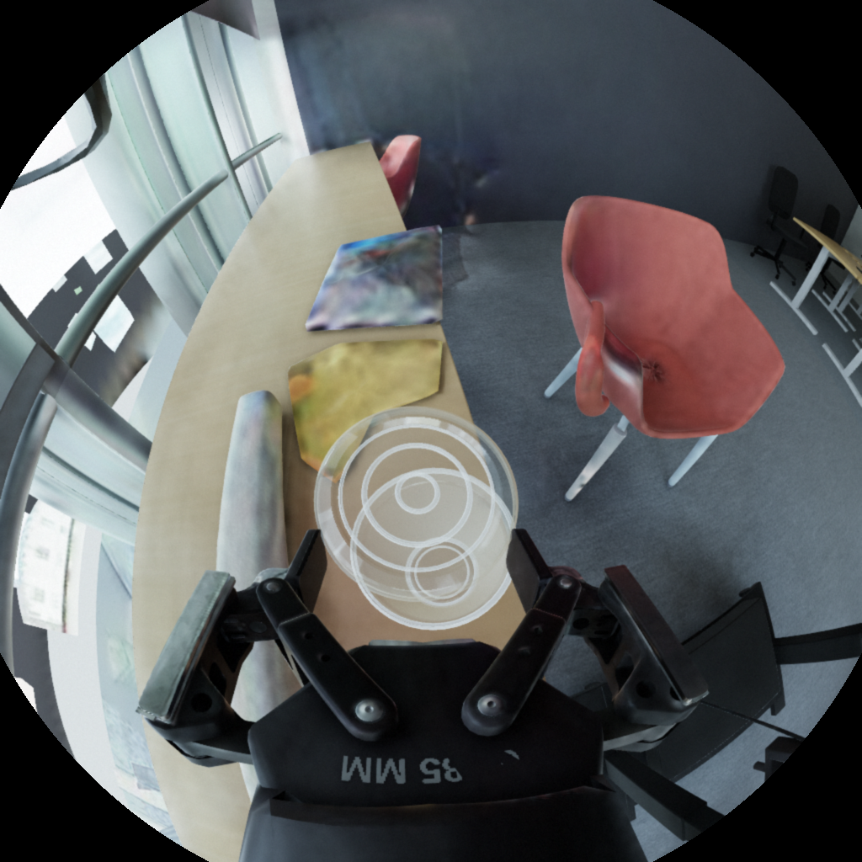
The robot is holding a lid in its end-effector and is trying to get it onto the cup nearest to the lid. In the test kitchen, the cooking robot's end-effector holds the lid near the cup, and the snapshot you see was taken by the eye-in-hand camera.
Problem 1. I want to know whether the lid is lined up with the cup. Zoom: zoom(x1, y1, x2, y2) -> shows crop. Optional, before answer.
zoom(250, 360, 620, 730)
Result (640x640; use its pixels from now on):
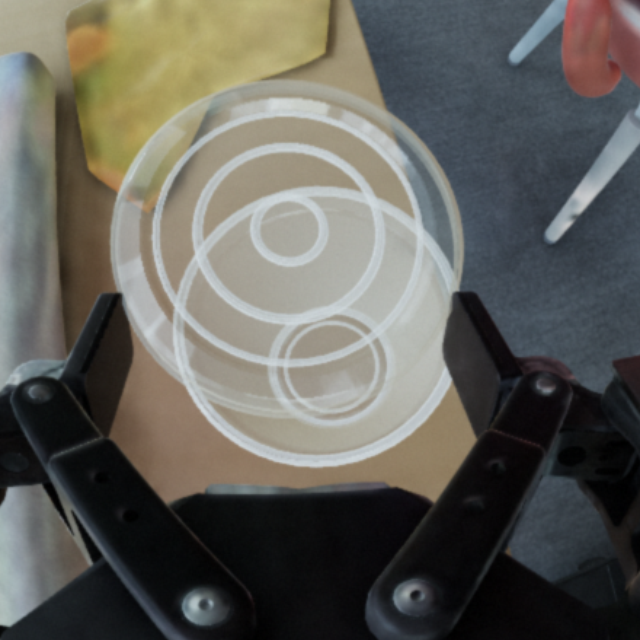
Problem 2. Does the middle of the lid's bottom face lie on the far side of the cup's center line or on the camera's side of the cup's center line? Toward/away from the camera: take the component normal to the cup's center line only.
Far side
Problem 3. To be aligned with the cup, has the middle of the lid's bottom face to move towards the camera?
Yes
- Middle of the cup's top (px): (315, 319)
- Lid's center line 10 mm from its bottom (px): (290, 226)
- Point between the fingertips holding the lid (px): (287, 301)
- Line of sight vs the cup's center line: 13°
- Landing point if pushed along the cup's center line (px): (299, 270)
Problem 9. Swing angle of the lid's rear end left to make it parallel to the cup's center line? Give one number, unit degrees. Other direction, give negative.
+9
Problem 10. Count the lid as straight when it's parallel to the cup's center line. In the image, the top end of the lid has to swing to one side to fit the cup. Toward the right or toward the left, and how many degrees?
Toward the left, 9°
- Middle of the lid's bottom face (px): (288, 238)
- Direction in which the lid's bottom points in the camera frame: [-0.09, 0.50, 0.86]
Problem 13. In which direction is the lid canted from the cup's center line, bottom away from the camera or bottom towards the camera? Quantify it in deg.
Away, 4°
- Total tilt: 10°
